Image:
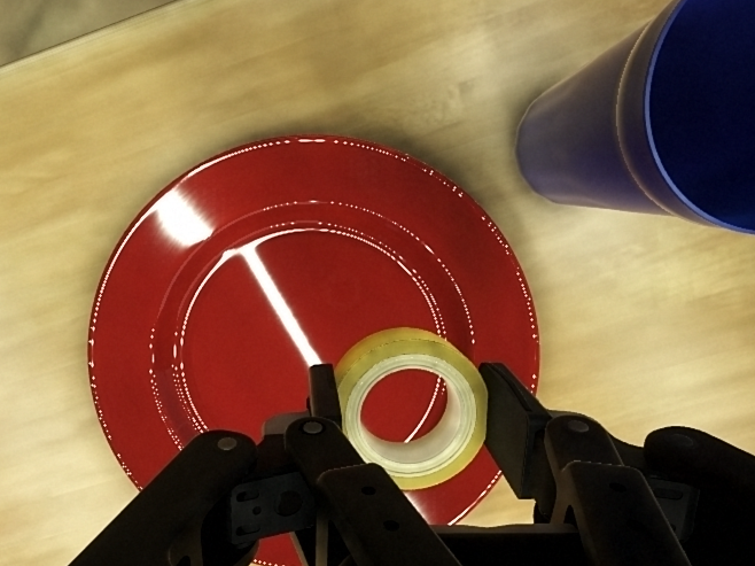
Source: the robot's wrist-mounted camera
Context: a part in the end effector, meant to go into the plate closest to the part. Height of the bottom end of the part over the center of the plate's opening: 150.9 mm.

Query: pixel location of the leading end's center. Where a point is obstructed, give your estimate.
(400, 398)
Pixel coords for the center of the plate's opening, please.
(309, 367)
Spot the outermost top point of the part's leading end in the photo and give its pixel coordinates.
(403, 326)
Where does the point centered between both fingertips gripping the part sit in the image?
(403, 390)
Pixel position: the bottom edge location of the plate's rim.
(308, 524)
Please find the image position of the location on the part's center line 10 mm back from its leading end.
(407, 411)
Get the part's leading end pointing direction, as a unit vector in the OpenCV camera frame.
[0.00, -0.21, 0.98]
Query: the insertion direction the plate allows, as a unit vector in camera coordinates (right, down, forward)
[0.05, -0.19, 0.98]
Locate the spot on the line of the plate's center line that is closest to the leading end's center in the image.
(299, 498)
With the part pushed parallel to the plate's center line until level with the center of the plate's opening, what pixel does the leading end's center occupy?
(363, 310)
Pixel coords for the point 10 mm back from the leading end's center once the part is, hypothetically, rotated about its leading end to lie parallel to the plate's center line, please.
(405, 410)
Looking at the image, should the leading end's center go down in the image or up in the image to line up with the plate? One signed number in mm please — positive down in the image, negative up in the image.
34
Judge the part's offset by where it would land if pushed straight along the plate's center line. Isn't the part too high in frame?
Yes
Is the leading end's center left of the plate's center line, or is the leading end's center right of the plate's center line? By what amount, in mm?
Right, 31 mm
